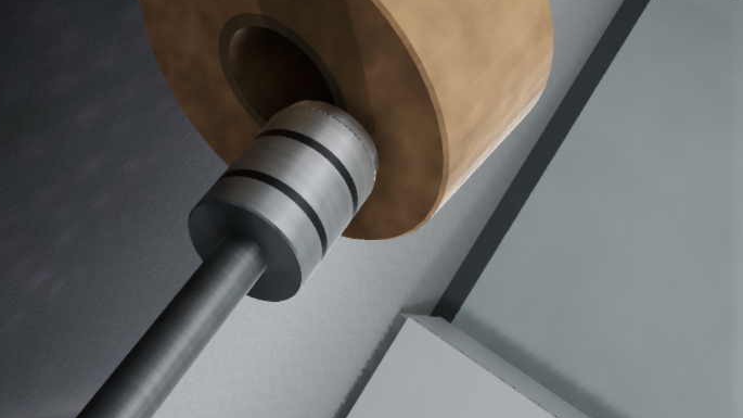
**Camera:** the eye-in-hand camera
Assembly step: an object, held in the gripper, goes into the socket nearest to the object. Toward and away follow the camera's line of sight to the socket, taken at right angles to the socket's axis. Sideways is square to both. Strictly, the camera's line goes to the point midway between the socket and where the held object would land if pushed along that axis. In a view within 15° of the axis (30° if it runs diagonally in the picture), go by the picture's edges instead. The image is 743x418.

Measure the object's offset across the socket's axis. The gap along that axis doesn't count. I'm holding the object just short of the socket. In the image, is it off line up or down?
down

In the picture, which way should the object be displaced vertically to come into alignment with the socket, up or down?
Up

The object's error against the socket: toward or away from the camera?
Toward

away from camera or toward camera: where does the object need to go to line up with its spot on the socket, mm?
away from camera, 3 mm

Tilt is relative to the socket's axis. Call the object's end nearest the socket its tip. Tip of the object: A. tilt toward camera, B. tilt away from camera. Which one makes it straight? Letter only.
A

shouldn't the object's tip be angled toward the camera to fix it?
yes

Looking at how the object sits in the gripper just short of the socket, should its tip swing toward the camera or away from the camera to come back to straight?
Its tip should swing 8° toward the camera.

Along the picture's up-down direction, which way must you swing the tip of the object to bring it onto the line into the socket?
Downward
